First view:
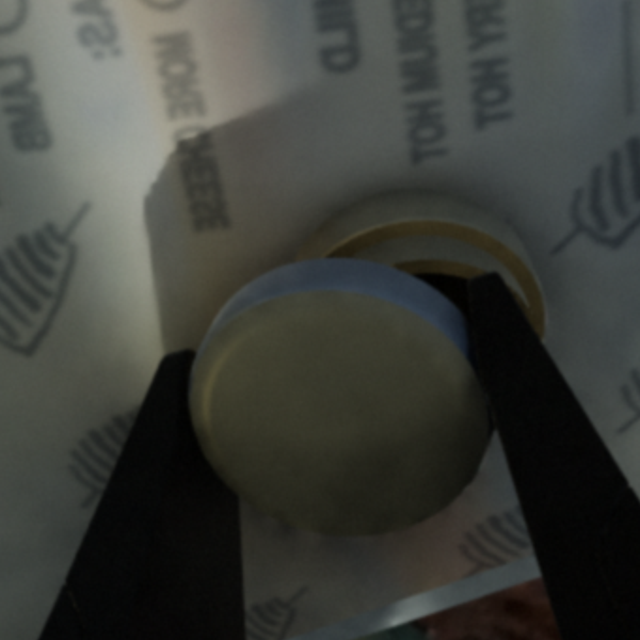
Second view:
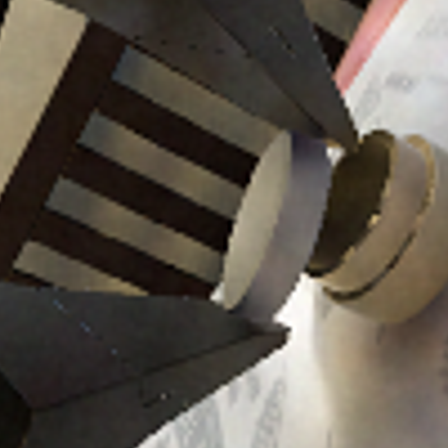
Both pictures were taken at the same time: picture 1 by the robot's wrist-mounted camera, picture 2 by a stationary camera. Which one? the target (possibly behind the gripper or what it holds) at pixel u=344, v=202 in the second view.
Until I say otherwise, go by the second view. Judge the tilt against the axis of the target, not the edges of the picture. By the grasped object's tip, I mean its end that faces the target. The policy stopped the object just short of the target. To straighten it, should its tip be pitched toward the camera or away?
Its tip should be pitched away from the camera.
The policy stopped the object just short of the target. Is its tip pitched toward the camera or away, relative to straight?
Its tip is pitched toward the camera.
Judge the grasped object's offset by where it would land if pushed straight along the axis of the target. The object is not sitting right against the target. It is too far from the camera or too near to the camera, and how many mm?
Too far from the camera, by 4 mm.
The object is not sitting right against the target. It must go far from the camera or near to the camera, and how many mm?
Near to the camera, by 4 mm.
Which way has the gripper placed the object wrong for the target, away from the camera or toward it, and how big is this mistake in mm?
Away from the camera, 4 mm.
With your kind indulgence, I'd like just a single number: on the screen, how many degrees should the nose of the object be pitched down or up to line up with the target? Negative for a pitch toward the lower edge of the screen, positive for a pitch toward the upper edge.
-8°
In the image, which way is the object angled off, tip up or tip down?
Tip up
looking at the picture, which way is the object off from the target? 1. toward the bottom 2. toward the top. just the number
1
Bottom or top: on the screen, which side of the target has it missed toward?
bottom
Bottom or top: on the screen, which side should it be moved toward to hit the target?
top
